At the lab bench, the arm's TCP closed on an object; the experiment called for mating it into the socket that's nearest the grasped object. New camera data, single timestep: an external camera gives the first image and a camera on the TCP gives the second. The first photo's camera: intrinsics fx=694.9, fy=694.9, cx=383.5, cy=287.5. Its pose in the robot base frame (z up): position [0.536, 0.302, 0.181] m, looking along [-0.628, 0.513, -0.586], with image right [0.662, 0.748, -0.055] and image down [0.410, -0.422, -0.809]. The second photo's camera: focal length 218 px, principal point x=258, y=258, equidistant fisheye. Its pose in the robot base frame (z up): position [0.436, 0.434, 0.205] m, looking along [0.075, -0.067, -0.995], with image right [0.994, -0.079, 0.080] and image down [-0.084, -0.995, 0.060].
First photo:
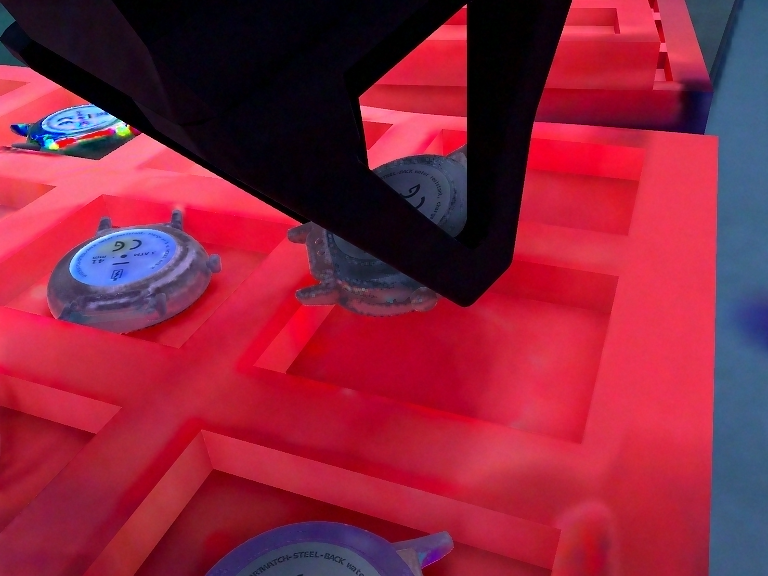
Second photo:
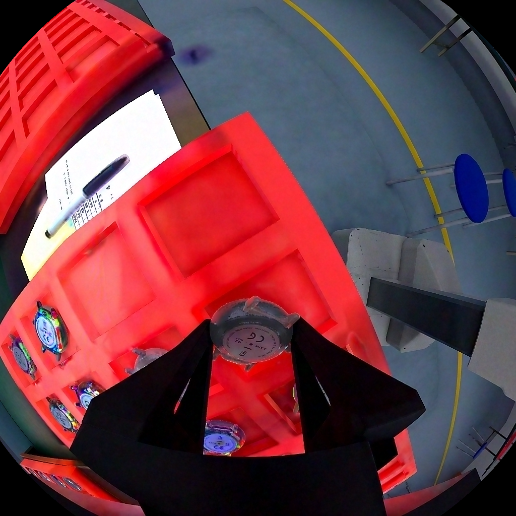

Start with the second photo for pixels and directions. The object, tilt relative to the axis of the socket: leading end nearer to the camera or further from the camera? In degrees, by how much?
Nearer, 23°
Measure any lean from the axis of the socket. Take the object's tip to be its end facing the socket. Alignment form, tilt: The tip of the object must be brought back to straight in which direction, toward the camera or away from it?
The tip must be brought back 23° away from the camera.
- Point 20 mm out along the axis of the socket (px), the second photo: x=277, y=331
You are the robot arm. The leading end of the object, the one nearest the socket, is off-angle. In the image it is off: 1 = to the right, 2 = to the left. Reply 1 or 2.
1
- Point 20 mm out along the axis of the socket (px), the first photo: x=446, y=243
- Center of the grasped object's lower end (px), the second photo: x=251, y=327
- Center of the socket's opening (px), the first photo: x=447, y=319
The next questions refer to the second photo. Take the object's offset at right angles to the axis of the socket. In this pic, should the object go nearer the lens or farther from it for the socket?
Farther
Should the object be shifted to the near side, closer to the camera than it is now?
No
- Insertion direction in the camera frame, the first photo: [0.06, 0.81, 0.59]
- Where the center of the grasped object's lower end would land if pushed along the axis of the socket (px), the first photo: x=411, y=293
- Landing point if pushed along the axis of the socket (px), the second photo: x=250, y=319
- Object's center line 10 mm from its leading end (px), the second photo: x=251, y=342
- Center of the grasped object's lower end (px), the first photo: x=409, y=243
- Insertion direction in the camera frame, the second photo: [-0.08, -0.06, 0.99]
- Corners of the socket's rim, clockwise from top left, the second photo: x=197, y=310, x=297, y=247, x=338, y=322, x=248, y=377
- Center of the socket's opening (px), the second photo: x=271, y=318
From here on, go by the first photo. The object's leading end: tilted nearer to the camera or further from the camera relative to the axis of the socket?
Further
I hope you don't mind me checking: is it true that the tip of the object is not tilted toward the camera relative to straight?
Yes
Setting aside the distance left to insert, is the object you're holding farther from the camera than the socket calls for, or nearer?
Farther
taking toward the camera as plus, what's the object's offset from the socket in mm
-10.0 mm
